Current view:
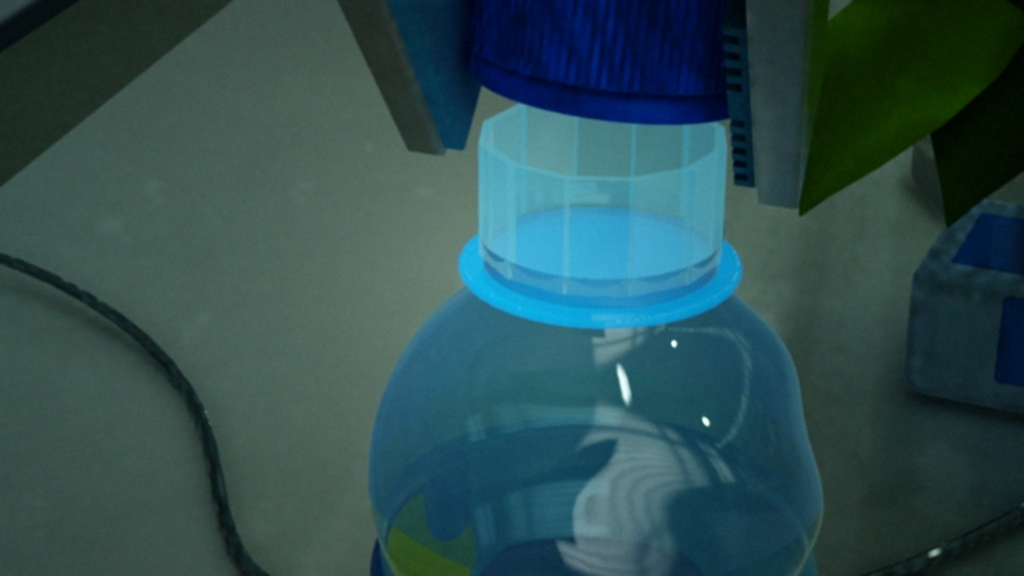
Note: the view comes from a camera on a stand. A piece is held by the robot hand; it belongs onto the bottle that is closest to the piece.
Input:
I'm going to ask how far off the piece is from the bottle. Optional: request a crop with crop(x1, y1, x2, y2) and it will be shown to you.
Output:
crop(460, 0, 890, 430)
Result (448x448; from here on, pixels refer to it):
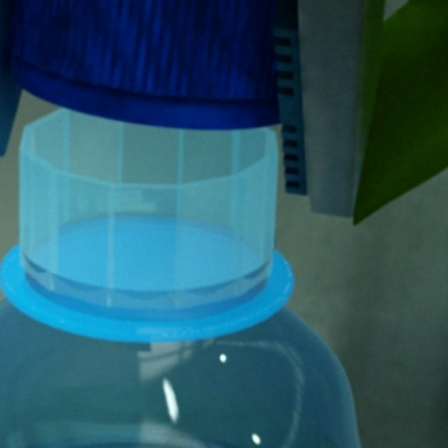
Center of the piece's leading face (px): (156, 90)
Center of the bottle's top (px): (148, 140)
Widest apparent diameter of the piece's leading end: 294 px
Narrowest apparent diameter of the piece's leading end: 71 px
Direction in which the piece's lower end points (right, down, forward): [-0.10, 0.93, 0.34]
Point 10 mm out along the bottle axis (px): (150, 70)
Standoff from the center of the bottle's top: 5.5 mm
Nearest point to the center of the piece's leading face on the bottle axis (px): (149, 102)
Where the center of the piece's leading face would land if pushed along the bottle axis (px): (155, 128)
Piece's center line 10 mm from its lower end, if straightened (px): (158, 20)

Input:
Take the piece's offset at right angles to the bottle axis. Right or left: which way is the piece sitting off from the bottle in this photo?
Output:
right

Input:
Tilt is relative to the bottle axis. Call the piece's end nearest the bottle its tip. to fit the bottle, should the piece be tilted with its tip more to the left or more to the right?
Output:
right

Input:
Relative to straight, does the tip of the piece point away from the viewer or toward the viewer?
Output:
toward

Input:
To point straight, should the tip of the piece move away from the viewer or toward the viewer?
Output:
away

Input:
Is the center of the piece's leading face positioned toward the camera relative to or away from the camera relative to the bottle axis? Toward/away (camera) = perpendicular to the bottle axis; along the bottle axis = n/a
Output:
Away
